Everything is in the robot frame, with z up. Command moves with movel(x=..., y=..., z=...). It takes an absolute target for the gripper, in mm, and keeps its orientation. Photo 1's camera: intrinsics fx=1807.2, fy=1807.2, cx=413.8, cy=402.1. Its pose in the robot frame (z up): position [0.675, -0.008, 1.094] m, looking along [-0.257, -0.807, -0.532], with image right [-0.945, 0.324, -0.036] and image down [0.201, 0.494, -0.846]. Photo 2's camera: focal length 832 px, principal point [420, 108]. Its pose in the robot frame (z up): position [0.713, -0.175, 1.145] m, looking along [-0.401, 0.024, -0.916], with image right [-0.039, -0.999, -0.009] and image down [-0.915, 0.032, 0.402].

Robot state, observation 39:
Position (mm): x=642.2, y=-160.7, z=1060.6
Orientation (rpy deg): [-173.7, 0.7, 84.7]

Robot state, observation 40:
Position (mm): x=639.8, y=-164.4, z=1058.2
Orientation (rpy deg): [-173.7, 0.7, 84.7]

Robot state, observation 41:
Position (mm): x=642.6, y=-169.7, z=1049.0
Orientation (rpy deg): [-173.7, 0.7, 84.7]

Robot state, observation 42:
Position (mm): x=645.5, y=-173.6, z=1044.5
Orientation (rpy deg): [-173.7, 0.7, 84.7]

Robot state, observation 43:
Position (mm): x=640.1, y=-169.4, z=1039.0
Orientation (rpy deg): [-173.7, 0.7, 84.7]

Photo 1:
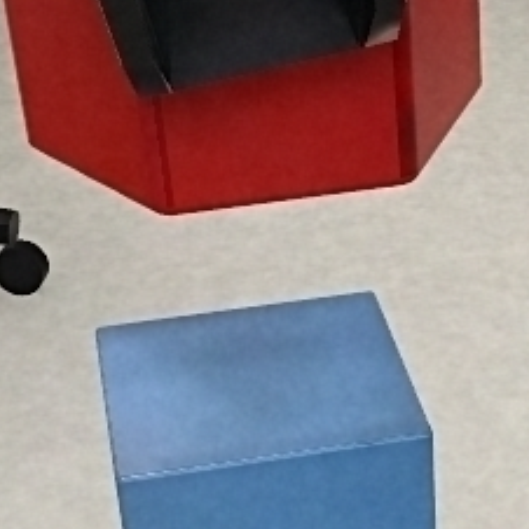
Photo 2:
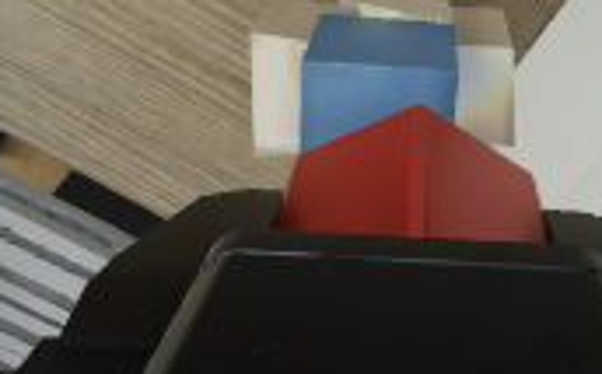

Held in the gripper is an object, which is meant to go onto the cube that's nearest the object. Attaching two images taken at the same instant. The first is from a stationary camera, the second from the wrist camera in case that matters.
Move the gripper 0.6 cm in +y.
movel(x=640.1, y=-163.4, z=1039.0)
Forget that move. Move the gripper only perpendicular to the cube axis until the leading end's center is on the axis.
movel(x=644.6, y=-162.4, z=1039.0)
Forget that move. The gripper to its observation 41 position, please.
movel(x=642.6, y=-169.7, z=1049.0)
